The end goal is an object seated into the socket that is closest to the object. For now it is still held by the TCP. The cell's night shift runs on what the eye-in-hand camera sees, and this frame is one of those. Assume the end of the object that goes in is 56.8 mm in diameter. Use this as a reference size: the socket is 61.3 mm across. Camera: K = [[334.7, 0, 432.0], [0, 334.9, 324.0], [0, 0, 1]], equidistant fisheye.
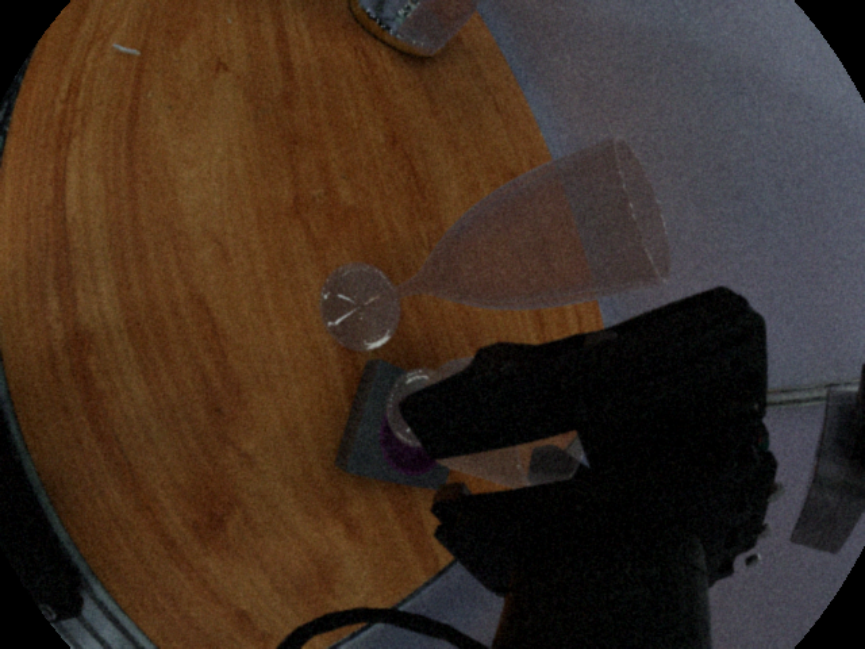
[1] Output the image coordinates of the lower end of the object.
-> (420,407)
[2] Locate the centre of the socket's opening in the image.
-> (418,433)
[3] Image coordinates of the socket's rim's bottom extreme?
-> (411,471)
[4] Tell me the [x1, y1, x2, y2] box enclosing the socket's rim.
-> [383, 394, 448, 471]
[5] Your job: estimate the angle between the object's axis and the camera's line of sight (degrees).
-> 35°
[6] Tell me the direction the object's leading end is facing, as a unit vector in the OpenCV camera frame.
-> [-0.60, 0.11, 0.79]
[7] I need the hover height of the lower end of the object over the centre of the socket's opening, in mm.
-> 15 mm
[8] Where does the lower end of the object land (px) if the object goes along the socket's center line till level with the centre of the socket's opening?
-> (408,405)
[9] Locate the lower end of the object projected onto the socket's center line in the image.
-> (430,436)
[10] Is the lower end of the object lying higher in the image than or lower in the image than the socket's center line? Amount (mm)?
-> higher, 20 mm
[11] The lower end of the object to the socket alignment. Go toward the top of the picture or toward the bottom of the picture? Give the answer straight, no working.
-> down
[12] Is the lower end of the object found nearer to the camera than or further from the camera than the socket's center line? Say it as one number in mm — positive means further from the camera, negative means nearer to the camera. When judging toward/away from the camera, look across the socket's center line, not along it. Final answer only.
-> -14
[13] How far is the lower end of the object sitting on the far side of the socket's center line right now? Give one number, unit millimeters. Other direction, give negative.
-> -14
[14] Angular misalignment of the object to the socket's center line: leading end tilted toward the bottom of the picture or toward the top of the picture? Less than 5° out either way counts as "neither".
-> neither
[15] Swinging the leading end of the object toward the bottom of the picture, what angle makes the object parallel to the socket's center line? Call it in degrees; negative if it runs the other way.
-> 1
